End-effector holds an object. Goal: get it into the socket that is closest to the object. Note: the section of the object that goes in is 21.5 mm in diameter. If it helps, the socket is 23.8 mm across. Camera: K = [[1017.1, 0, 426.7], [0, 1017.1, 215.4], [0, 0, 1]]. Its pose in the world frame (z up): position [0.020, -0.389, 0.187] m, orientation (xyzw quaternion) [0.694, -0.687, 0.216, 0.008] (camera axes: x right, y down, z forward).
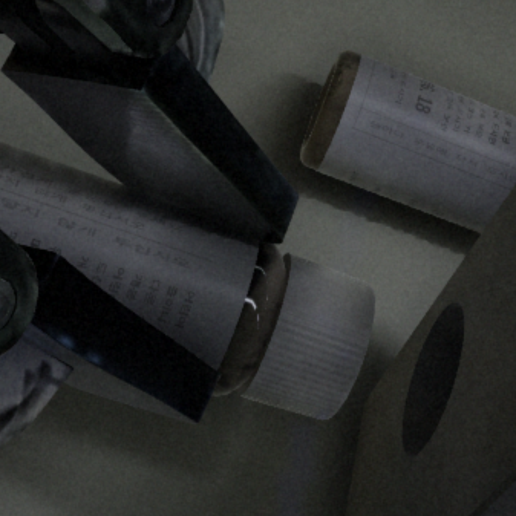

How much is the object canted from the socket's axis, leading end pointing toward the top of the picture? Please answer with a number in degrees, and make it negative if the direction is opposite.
-0.4

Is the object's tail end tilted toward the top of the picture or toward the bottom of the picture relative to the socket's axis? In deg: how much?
0.4° up

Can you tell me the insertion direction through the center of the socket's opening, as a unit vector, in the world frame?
[-0.29, -0.96, 0.00]
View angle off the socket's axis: 74.6°
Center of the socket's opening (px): [431, 378]
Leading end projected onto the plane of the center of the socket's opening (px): [431, 378]

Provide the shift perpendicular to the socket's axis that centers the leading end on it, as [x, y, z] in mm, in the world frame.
[0.0, 0.0, 0.1]
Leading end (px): [348, 351]
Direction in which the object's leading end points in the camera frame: [0.90, 0.34, 0.27]
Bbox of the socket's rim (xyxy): [402, 302, 464, 456]
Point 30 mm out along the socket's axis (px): [240, 316]

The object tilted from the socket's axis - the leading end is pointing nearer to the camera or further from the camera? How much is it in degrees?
3.5° further

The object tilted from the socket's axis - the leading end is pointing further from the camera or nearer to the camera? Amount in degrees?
3.5° further

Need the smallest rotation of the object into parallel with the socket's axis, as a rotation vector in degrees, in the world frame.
[-3, 1, 0]
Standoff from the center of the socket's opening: 13.3 mm

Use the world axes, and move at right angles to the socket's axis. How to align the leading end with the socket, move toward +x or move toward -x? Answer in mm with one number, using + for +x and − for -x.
0.0
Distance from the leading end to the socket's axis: 0.1 mm
